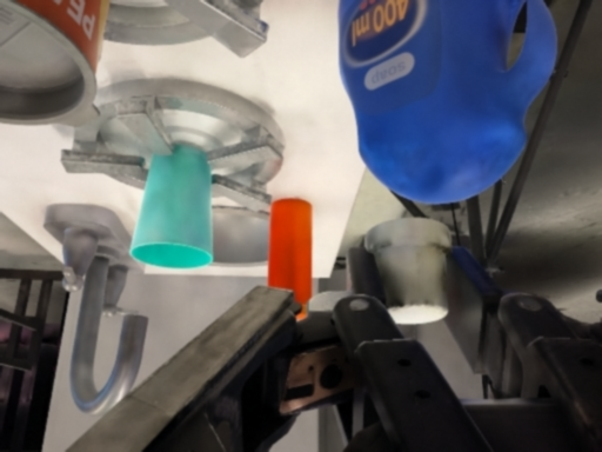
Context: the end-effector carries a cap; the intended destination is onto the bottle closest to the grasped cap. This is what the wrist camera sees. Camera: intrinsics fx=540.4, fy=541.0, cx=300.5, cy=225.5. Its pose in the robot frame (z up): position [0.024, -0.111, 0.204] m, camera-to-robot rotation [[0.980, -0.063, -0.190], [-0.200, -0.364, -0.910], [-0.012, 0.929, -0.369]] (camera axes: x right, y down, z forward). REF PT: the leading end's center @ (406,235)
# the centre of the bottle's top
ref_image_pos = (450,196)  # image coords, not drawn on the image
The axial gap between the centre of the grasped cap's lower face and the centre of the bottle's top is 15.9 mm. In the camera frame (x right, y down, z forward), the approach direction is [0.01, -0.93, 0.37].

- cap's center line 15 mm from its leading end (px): (410,282)
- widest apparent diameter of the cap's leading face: 86 px
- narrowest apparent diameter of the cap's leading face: 35 px
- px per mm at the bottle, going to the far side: 1.3
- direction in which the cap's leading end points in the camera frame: [0.01, -0.90, 0.43]
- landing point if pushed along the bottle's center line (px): (403,188)

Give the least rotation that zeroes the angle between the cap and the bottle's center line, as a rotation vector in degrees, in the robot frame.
[4, -1, 0]

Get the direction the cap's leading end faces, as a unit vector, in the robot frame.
[-0.02, -0.07, -1.00]

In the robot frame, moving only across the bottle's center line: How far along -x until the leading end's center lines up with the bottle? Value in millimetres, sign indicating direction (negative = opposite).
-15

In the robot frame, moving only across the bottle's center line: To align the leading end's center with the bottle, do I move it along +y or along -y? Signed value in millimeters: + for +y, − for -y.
-9

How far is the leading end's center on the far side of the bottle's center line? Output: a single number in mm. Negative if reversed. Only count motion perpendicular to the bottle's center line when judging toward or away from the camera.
-10

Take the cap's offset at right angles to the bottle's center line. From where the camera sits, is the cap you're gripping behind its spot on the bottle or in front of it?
In front

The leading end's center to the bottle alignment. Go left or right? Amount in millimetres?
right, 14 mm

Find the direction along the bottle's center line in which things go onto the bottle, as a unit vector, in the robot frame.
[0.00, 0.00, -1.00]

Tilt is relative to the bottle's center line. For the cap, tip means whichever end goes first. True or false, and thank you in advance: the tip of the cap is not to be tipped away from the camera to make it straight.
True

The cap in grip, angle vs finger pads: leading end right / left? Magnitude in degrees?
right, 1°
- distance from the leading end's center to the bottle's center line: 17 mm
